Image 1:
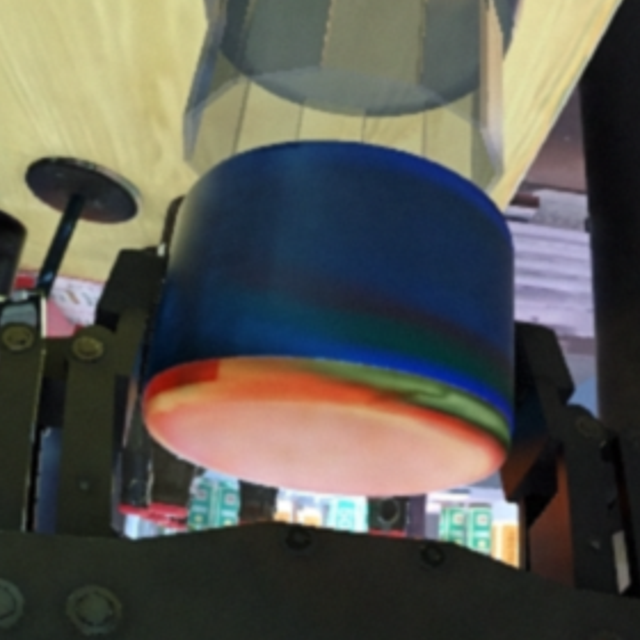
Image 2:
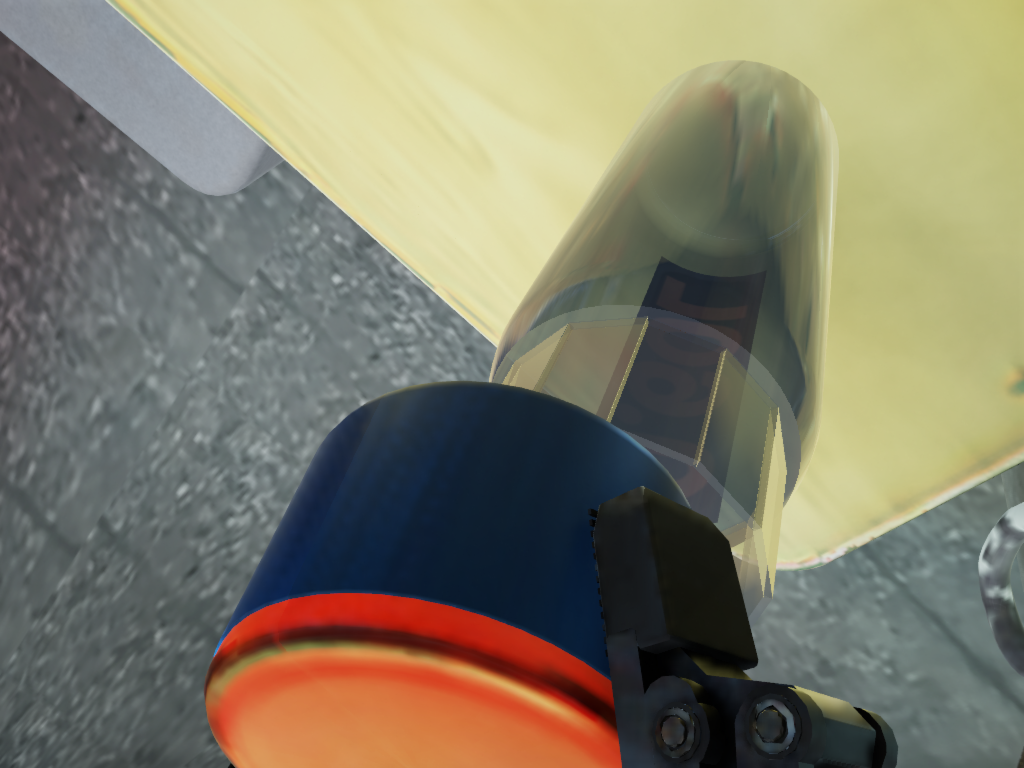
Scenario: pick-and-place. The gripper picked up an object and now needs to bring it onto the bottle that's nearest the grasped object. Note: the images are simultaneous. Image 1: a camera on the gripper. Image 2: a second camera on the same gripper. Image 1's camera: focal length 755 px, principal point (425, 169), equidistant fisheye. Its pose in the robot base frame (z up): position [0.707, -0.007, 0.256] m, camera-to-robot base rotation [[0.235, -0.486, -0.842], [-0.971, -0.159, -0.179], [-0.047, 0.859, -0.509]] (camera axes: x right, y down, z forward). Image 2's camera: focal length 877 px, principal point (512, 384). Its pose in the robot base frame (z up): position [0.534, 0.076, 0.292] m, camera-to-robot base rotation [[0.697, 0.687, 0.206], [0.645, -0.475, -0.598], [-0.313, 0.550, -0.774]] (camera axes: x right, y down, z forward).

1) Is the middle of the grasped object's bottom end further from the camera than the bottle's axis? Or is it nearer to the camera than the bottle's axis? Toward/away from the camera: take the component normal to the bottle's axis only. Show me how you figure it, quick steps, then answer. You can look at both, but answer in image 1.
Image 1: leading end at (344, 246), bottle at (339, 168)
Image 2: leading end at (500, 534), bottle at (596, 557)
Let g be the gap along the axis, d the offset away from image 1's camera, and s the offset to the right in image 1
s ≈ 2.4 mm
In image 1 it looks 14.4 mm out along the axis: 0.87 g + 0.5 d - 0.01 s = 14.4
In image 2 it looks -15.4 mm across the axis (right is positive): -0.88 d - 0.47 s = -15.4
Solving: g = 7.3 mm, d = 16.2 mm
Answer: further
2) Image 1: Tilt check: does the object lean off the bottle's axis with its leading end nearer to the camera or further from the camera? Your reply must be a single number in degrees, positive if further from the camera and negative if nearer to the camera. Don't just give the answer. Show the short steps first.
Leading end at (344, 246)
30 mm back along its center line: (329, 396)
If it were straight, that would be at (329, 402)
The difference has a component of 4.7 px nearer to the camera
At about 1.26 px/mm, that's 4.7 / 1.26 = 3.7 mm
Its tail end leans asin(3.7 / 30) = 7° that way, so its leading end points further from the camera
Answer: 7
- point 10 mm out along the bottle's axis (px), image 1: (333, 219)
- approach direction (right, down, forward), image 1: [0.05, -0.86, 0.51]
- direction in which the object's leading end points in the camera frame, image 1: [0.03, -0.79, 0.61]
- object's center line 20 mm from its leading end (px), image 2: (468, 639)
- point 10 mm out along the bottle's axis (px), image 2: (581, 602)
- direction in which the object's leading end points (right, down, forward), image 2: [0.22, -0.62, 0.75]
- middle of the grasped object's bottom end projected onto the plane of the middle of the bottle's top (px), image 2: (514, 504)
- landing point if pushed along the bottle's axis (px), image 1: (348, 211)
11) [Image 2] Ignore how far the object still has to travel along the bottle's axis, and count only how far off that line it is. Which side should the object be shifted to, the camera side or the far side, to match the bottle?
The far side, 4.3 mm.
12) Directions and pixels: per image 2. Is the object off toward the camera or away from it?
toward
